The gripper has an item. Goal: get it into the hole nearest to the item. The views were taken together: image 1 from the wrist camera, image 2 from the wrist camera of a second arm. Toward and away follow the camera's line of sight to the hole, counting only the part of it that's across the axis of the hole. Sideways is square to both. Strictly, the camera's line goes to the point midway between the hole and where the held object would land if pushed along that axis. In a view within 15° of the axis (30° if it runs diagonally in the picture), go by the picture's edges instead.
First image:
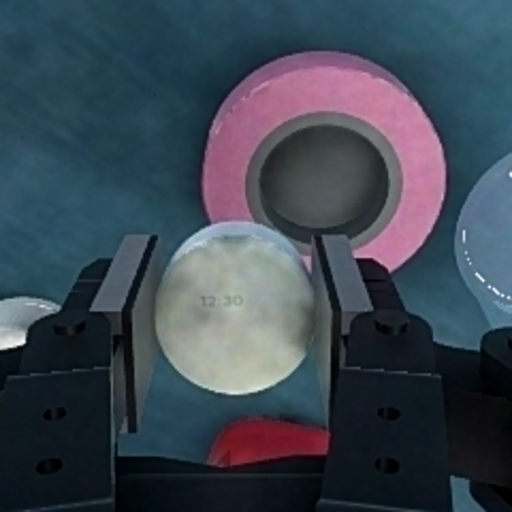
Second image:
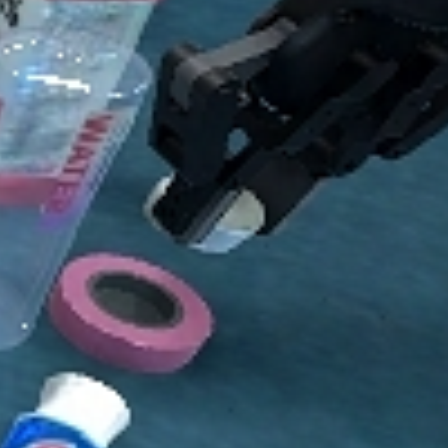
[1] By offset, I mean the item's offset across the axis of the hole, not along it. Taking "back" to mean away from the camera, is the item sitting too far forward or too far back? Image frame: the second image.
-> too far back
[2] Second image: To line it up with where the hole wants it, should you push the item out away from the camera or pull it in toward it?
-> Pull in
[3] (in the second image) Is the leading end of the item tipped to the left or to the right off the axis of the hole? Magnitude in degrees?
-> 13° left
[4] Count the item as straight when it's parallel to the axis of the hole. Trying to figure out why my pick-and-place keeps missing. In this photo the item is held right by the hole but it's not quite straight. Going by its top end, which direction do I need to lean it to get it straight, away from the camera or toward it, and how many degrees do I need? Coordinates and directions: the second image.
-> Away from the camera, 10°
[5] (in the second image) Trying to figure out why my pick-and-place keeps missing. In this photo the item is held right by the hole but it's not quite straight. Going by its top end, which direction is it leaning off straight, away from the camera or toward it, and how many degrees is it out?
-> Toward the camera, 10°
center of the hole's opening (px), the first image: (323, 186)
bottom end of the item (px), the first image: (237, 293)
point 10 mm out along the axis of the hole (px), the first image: (327, 202)
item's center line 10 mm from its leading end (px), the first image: (236, 306)
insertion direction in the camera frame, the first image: [-0.01, -0.36, 0.93]
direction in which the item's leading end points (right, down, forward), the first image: [-0.01, -0.09, 1.00]
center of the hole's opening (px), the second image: (134, 298)
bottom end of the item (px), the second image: (198, 223)
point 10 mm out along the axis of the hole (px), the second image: (143, 284)
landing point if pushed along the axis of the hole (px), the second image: (161, 279)
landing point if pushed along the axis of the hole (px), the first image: (240, 218)
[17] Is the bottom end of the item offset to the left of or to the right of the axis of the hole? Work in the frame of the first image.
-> left
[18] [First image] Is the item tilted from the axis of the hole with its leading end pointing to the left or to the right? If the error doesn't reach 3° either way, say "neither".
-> neither
